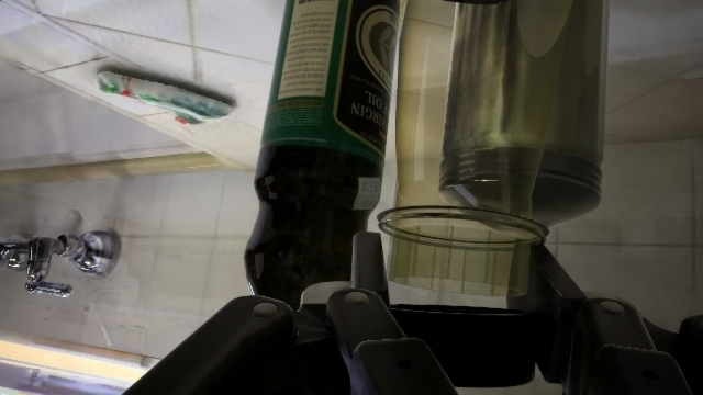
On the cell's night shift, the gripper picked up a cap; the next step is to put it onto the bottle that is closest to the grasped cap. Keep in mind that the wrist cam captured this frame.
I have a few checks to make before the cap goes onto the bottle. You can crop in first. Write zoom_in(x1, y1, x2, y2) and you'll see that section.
zoom_in(350, 125, 620, 395)
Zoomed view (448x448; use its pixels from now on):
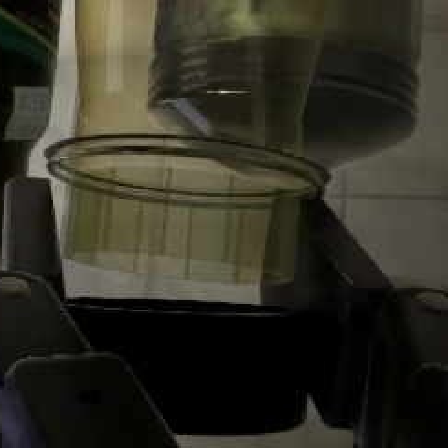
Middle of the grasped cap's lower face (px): [171, 304]
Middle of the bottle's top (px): [174, 268]
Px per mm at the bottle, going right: 6.7
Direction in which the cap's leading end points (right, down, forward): [0.04, -0.99, 0.12]
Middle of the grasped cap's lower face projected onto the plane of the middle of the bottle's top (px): [174, 269]
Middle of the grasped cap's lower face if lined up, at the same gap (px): [171, 304]
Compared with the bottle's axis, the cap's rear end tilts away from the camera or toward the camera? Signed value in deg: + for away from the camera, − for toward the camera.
7
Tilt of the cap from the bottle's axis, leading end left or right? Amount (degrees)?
3° left
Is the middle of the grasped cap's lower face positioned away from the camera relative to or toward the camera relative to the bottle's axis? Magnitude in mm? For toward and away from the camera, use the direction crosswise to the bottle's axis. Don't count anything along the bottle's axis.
Hard to tell from this view: probably between 5.0 mm toward and 7.0 mm away. I'd look again from closer, or from another side.
